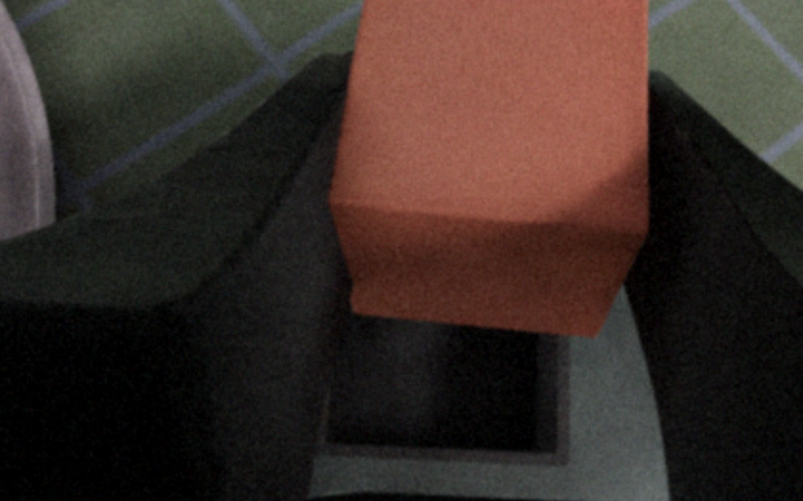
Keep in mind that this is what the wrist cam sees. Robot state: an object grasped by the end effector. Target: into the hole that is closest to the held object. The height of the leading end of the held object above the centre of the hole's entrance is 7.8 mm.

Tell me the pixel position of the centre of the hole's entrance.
(442, 328)
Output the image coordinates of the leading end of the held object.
(484, 218)
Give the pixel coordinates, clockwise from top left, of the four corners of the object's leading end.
(385, 112), (602, 133), (598, 340), (351, 315)
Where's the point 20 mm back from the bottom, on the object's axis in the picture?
(492, 150)
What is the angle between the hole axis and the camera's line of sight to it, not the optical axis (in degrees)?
11
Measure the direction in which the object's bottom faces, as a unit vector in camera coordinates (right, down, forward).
[-0.03, 0.47, 0.88]
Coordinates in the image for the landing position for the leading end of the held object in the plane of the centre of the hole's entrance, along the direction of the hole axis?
(480, 233)
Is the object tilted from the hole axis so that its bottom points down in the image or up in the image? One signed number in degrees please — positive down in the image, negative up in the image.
+9
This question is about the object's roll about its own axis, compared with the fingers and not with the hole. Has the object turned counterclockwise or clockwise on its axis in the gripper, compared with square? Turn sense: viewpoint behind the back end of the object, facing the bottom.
clockwise
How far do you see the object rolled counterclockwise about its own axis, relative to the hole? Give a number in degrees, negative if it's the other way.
-4
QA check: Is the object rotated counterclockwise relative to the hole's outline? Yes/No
No
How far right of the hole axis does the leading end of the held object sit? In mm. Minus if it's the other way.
+5.9
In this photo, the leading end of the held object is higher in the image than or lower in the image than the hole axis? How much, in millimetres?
15.5 mm higher
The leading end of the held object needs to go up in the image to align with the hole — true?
no
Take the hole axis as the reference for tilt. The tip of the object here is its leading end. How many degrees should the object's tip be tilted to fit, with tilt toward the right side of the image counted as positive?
-3°
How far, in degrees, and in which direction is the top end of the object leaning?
3° to the left
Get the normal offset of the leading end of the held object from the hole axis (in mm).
16.5
